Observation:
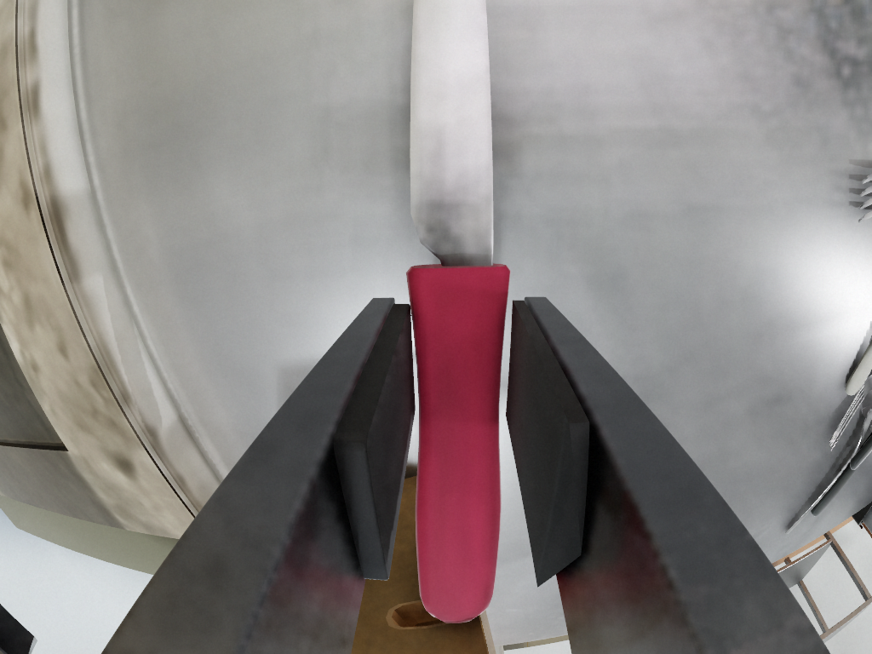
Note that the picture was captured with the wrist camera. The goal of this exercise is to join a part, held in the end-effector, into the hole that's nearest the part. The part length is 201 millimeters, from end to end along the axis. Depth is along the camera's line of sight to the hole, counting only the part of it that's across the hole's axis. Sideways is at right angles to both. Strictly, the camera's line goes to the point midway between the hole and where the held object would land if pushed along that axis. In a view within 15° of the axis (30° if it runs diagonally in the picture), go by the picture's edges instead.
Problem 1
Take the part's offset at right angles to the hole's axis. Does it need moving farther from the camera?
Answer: Yes.
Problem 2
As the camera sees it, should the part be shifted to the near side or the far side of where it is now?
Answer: the far side
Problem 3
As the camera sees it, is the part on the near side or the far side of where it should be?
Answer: the near side
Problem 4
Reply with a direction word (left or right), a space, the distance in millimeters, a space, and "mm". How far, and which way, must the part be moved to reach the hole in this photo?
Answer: left 7.1 mm
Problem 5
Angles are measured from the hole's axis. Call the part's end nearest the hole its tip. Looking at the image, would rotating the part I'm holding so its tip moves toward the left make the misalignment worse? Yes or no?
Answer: Yes
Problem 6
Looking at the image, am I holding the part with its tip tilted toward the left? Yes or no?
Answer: Yes
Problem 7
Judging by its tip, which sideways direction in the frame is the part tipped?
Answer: Left
